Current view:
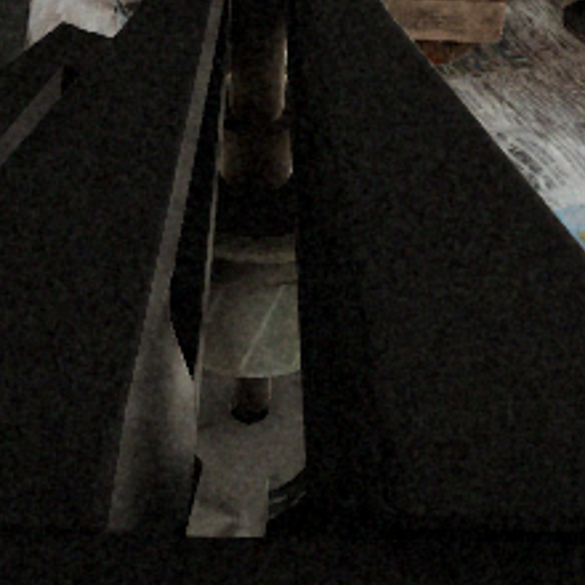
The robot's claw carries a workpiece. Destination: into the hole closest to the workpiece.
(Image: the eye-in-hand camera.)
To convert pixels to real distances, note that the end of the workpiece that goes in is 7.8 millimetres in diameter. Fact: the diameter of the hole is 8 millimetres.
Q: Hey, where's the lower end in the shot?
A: (251, 394)
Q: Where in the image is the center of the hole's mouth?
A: (249, 405)
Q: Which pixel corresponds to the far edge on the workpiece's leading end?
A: (252, 375)
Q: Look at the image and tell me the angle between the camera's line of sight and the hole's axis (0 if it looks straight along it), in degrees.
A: 34 degrees
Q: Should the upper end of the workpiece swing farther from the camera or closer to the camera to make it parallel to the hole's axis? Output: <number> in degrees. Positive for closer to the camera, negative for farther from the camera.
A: -4
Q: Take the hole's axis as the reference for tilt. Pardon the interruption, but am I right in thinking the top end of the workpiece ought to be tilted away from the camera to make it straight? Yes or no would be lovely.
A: Yes
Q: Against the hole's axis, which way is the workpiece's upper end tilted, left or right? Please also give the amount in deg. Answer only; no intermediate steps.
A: 0 degrees
